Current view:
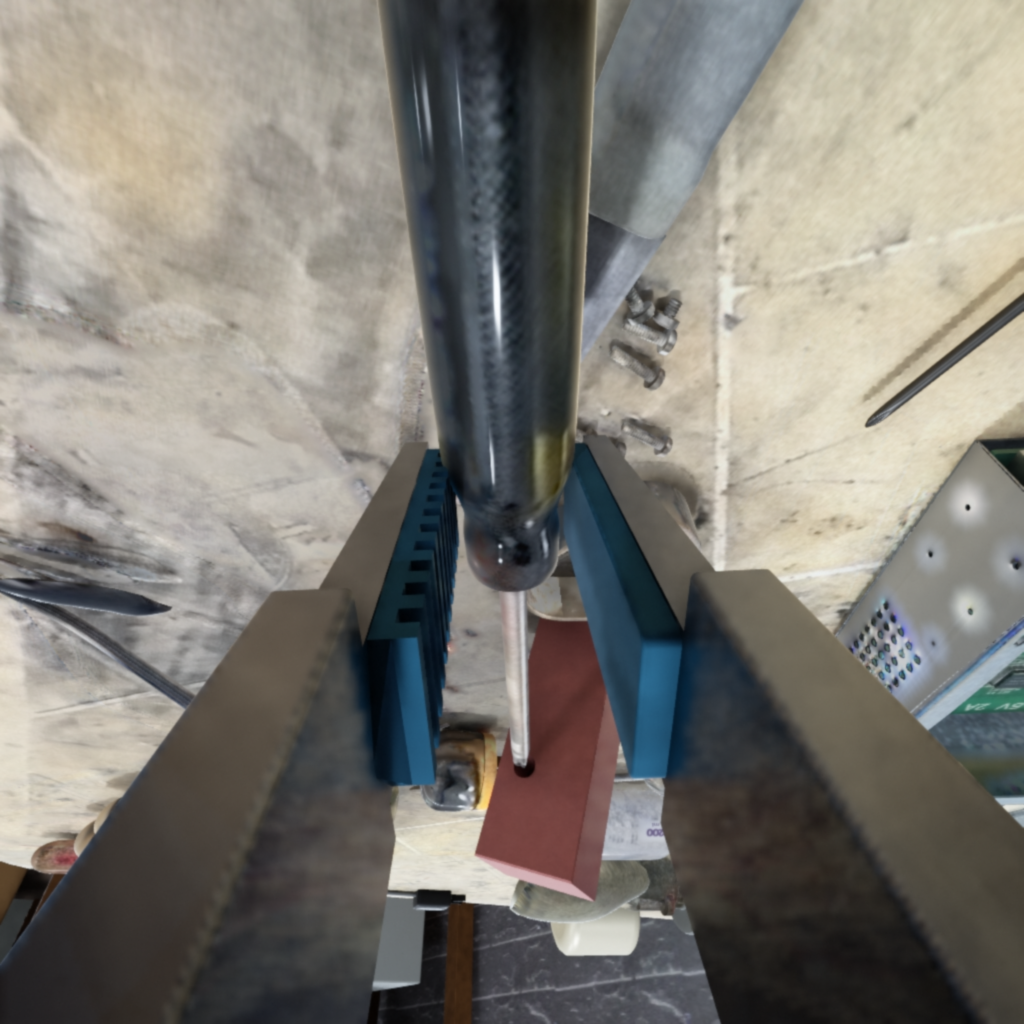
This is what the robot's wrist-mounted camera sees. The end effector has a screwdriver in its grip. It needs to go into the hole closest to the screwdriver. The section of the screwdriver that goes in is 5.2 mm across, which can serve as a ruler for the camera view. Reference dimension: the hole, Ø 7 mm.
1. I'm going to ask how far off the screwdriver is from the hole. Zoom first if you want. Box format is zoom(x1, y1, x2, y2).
zoom(440, 700, 550, 810)
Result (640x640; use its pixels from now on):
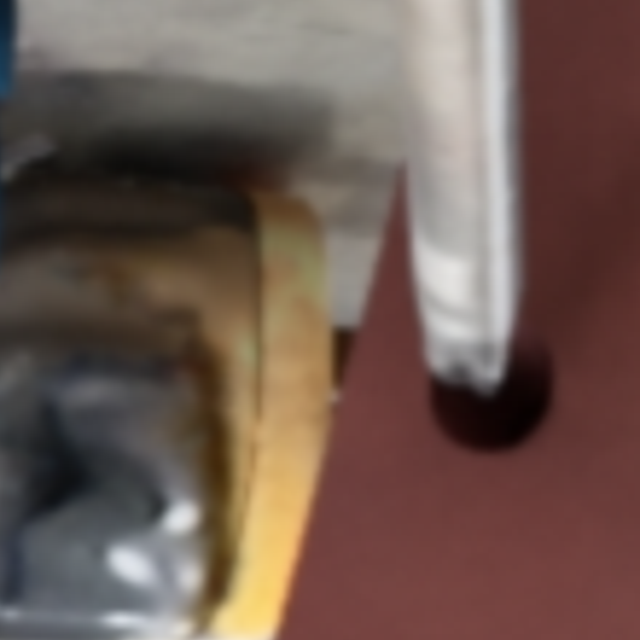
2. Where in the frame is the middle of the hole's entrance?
(491, 383)
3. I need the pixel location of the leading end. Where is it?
(473, 374)
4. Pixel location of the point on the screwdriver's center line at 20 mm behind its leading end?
(467, 222)
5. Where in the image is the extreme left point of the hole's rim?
(427, 390)
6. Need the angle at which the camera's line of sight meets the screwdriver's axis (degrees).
19
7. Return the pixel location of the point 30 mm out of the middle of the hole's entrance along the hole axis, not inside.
(296, 167)
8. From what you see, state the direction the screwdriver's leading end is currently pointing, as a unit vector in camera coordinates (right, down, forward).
[0.03, 0.69, 0.72]
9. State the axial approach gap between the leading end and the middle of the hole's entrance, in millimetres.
2
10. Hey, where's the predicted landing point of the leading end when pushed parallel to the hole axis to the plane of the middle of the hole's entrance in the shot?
(487, 389)
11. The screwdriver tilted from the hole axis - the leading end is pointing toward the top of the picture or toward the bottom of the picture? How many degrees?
1° down
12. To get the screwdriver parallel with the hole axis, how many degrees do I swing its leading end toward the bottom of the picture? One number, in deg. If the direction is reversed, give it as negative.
-1
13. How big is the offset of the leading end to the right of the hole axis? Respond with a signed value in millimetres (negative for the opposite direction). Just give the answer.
0
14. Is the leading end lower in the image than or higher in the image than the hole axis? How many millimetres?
0 mm
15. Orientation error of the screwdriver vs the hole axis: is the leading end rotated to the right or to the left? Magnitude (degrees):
17° left
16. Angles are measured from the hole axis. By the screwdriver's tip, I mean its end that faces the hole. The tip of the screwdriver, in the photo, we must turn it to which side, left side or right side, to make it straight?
right
